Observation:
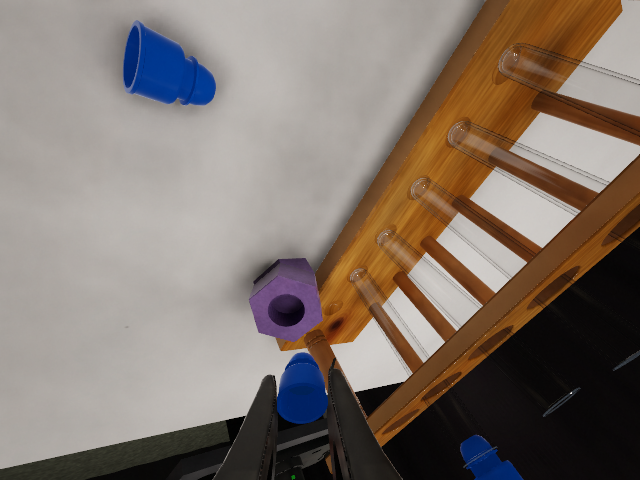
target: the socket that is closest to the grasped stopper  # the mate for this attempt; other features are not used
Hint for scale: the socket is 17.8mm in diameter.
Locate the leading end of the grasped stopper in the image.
[302, 360]
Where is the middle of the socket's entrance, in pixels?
[286, 310]
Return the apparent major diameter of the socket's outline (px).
37 px
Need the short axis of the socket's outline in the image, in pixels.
32 px
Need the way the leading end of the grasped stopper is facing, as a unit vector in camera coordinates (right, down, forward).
[-0.06, -0.29, 0.96]
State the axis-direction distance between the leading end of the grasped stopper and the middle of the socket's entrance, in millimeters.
31.5 mm
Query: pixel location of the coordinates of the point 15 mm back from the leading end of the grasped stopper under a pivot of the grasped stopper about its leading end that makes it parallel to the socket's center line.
[301, 391]
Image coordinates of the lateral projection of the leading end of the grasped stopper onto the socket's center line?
[281, 355]
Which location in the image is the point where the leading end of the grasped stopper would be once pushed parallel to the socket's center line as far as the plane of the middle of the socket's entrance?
[302, 315]
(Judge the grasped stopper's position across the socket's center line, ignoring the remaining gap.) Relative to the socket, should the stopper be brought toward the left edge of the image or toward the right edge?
It should be brought toward the left edge.
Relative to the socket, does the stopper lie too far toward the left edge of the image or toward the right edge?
It lies too far toward the right edge.
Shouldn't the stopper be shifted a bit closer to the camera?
Yes
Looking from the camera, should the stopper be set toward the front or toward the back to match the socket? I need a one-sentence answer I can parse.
It should be set toward the front.
